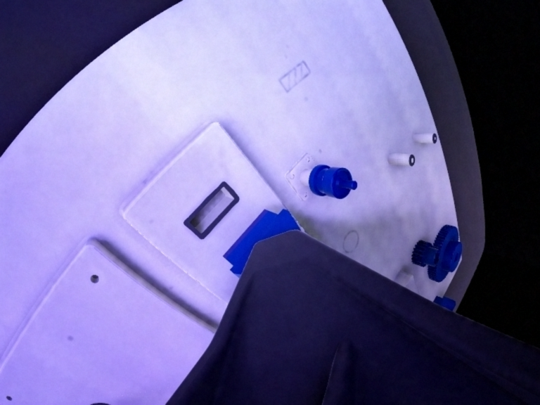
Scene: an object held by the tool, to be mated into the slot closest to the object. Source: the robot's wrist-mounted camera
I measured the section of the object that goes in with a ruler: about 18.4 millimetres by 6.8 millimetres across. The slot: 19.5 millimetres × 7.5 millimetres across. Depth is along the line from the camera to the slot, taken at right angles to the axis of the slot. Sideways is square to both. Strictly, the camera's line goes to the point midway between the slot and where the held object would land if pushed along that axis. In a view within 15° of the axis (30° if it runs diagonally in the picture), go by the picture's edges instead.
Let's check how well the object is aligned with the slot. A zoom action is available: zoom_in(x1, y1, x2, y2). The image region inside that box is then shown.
zoom_in(160, 150, 290, 280)
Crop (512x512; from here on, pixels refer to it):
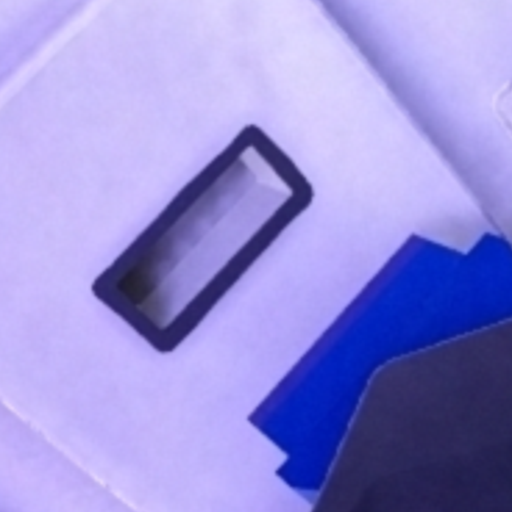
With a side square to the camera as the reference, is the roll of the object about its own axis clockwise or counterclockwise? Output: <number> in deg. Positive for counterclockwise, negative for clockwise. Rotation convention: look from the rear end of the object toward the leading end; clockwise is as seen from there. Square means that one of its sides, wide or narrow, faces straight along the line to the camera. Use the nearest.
-12
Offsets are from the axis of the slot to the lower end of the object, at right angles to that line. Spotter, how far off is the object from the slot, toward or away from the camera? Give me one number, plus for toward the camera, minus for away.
-2.2 mm
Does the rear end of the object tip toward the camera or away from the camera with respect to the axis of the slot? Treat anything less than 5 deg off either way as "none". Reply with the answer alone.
none
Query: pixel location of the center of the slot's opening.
(207, 238)
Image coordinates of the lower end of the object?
(357, 352)
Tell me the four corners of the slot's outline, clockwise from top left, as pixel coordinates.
(251, 142), (298, 194), (165, 334), (114, 284)
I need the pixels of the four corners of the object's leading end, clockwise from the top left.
(412, 232), (461, 289), (303, 469), (245, 418)
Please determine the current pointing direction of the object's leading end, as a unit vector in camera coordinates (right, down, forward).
[-0.53, -0.18, 0.83]
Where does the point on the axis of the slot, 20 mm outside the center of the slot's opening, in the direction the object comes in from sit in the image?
(288, 286)
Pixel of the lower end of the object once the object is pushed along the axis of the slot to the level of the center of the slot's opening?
(217, 263)
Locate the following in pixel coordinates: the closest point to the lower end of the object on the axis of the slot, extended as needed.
(346, 320)
